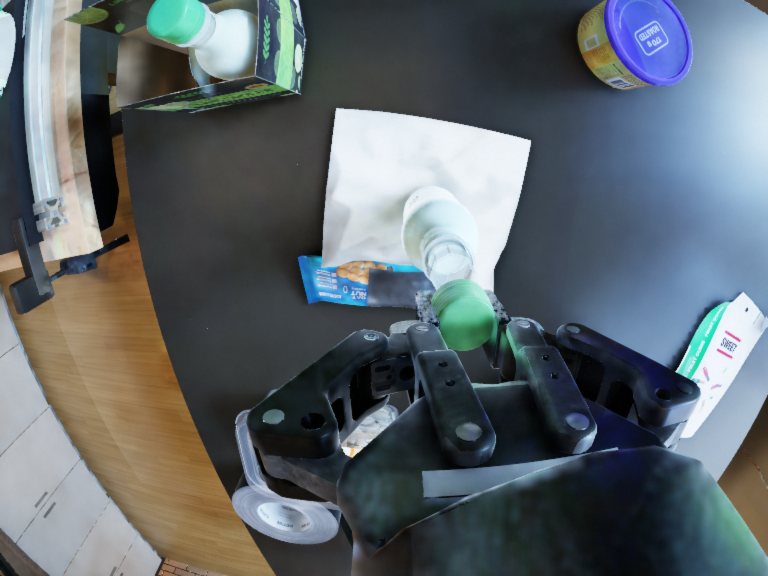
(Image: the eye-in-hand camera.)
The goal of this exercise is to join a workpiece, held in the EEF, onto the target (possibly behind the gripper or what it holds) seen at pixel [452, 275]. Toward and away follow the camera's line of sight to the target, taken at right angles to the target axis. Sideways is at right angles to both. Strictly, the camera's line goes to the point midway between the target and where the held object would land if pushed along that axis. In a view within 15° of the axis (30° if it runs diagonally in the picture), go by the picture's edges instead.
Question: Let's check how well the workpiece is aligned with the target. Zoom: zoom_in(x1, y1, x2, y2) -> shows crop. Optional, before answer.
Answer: zoom_in(380, 200, 530, 350)
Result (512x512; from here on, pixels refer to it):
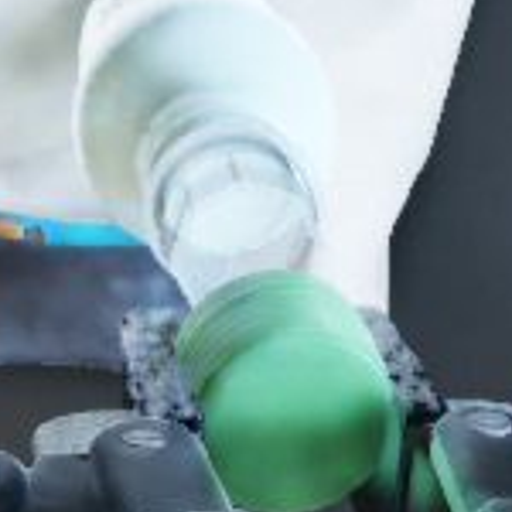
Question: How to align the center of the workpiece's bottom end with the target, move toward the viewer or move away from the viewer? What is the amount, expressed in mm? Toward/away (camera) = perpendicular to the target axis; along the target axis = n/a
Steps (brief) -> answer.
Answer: Leading end at (269, 362), target at (248, 256)
Gap along the axis ≈ 6.2 mm
Pushed straight on, it lands at (264, 342)
Its miss has a component of 87.0 px away from the viewer
Scale that way ≈ 7.04 px/mm
Offset = 87.0 / 7.04 = 12.4 mm
Answer: toward, 12.4 mm
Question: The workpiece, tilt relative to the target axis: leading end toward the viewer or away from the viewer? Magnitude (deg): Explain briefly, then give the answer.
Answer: If it were straight, the workpiece would be seen about 26° from end-on
It's seen about 29° from end-on
Its back end leans 29 - 26 = 3° away from the viewer, so its leading end points toward the viewer
Answer: toward, 3°
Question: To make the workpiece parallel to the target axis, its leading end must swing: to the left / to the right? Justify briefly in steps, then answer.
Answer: Leading end at (269, 362)
10 mm back along its center line: (284, 399)
If it were straight, that would be at (279, 396)
The difference has a component of 3.2 px to the right
At about 8.22 px/mm, that's 3.2 / 8.22 = 0.4 mm
Its back end leans asin(0.4 / 10) = 2° that way, so its leading end points to the left
Answer: right
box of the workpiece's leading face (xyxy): [170, 269, 366, 449]
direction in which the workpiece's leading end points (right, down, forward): [0.01, -0.40, 0.92]
